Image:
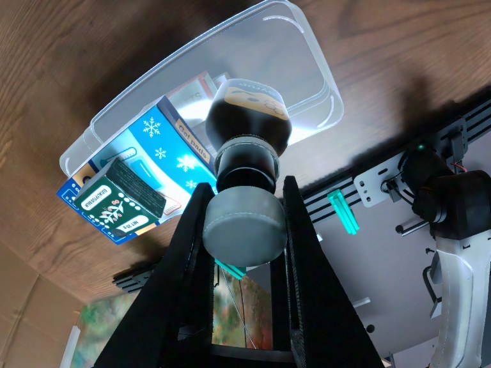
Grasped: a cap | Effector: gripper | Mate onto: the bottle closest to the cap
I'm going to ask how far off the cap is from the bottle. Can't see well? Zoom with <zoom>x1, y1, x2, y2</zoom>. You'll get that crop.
<zoom>190, 140, 320, 270</zoom>
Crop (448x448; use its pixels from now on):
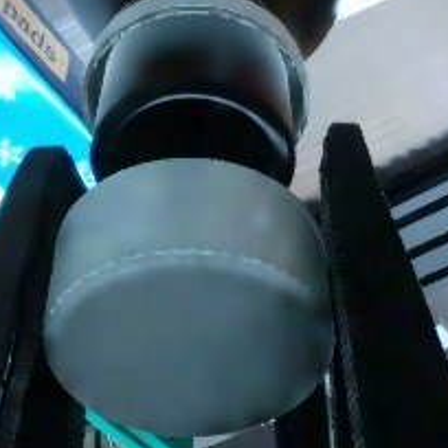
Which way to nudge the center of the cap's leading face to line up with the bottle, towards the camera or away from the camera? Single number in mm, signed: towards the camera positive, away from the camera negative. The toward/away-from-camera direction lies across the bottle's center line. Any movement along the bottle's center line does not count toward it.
5
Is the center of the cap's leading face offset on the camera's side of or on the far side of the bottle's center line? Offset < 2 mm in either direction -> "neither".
Far side
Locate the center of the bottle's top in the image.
(192, 166)
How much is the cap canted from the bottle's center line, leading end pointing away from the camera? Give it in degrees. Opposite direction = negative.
1
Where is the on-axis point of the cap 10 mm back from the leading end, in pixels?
(188, 331)
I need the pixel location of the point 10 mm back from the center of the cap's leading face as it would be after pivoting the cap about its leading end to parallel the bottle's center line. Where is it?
(187, 332)
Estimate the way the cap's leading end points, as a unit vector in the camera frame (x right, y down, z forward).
[0.01, -0.59, 0.80]
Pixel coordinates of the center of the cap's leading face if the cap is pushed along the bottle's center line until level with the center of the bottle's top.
(192, 199)
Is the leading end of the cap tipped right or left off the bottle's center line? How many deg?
1° left
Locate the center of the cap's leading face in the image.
(190, 265)
